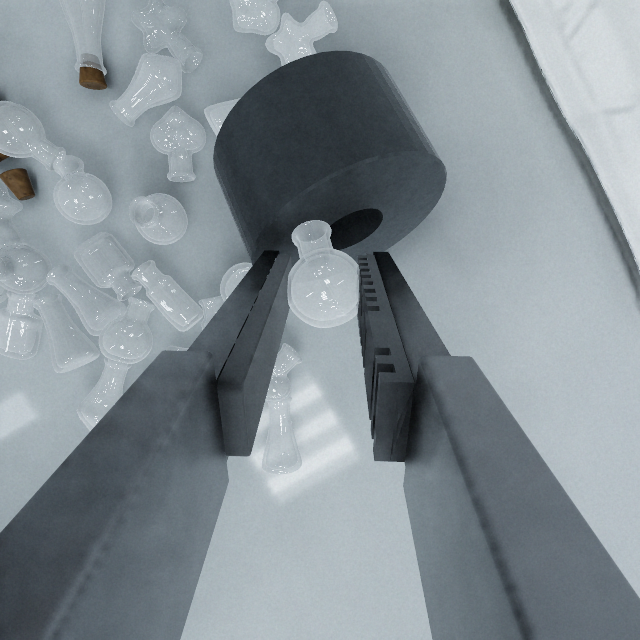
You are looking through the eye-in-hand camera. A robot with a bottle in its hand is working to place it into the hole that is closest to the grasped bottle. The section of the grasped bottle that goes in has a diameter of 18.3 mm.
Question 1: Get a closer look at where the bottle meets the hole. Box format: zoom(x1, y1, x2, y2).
zoom(140, 130, 430, 420)
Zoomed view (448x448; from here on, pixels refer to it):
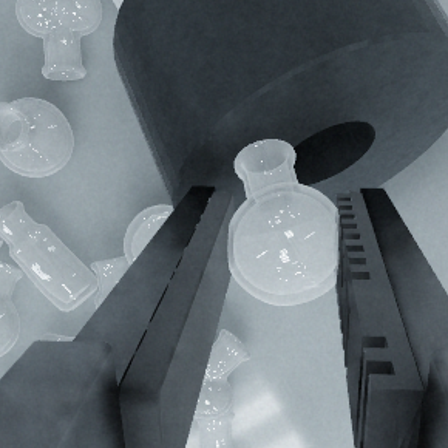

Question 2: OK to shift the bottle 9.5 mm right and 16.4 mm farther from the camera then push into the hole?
Not yet. Tilt the bottle's rear end 8 deg right and 7 deg farther from the camera, pivoting on its leading end. Then make that move, and push it straight in.
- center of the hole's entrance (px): (325, 156)
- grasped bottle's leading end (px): (263, 156)
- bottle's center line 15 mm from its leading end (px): (285, 239)
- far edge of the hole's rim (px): (332, 176)
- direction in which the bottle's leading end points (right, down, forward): [-0.23, -0.91, 0.35]
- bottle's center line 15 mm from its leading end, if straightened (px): (301, 238)
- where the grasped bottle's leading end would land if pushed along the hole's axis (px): (257, 142)
